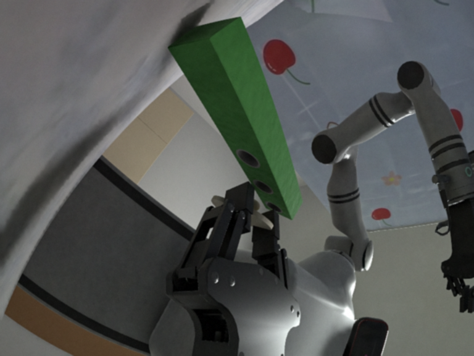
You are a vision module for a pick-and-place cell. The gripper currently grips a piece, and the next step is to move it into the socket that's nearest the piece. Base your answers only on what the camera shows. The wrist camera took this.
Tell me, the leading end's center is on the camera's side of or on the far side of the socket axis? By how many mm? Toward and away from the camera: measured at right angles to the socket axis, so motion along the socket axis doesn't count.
Can't tell exactly from this view: probably between 2.0 mm to the camera's side and 8.0 mm to the far side. I'd look again from closer, or from another side.

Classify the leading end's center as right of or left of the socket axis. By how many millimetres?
Left, 0.1 mm
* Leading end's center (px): (254, 200)
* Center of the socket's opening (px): (263, 187)
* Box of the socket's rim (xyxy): [254, 180, 271, 193]
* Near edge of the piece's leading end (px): (255, 198)
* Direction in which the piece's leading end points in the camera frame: [0.49, -0.79, 0.37]
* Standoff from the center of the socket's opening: 12.1 mm
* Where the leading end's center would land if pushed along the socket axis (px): (262, 186)
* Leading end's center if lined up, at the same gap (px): (254, 200)
